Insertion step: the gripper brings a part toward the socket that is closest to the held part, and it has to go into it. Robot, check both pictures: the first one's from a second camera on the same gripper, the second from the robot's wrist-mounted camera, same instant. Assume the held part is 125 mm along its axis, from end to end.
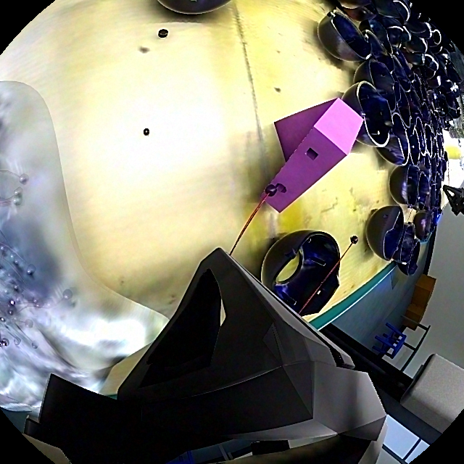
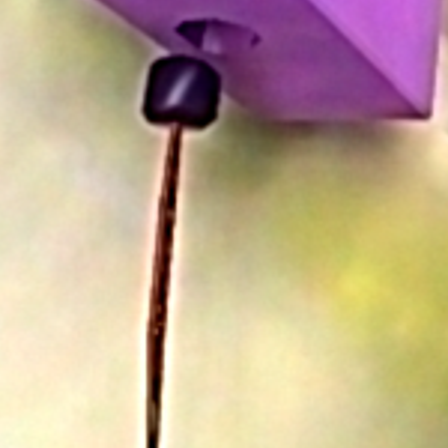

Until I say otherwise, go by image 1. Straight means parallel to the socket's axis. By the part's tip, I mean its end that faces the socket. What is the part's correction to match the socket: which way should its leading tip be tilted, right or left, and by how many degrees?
Right, 3 degrees

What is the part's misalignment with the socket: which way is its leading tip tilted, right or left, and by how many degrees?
Left, 3 degrees

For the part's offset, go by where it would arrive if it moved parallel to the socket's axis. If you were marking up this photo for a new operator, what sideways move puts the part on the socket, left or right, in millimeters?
Right, 4.1 mm

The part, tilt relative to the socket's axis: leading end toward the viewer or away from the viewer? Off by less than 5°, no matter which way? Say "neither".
neither

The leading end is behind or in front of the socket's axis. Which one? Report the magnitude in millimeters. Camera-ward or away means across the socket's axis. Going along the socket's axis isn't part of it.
1.6 mm behind

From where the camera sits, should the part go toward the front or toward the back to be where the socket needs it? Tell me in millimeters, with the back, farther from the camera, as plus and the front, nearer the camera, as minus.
-1.6 mm

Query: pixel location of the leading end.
[272, 187]

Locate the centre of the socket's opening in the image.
[280, 188]

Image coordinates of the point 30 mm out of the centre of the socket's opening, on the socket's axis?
[250, 227]

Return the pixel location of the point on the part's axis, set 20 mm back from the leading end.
[254, 213]

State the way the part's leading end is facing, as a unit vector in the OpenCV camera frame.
[0.56, -0.77, 0.29]

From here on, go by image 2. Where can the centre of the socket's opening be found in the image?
[220, 36]

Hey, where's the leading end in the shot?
[182, 64]

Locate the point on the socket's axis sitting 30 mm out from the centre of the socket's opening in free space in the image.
[168, 412]

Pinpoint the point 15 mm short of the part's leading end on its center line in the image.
[168, 244]

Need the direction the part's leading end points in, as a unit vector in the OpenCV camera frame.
[0.08, -0.99, 0.13]

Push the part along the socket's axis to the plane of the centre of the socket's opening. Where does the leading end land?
[185, 45]

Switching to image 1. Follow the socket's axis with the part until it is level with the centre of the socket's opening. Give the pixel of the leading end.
[274, 185]

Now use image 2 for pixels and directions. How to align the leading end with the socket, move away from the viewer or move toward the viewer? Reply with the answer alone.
toward

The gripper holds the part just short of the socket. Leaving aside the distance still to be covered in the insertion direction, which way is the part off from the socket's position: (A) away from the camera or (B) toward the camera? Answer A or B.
A
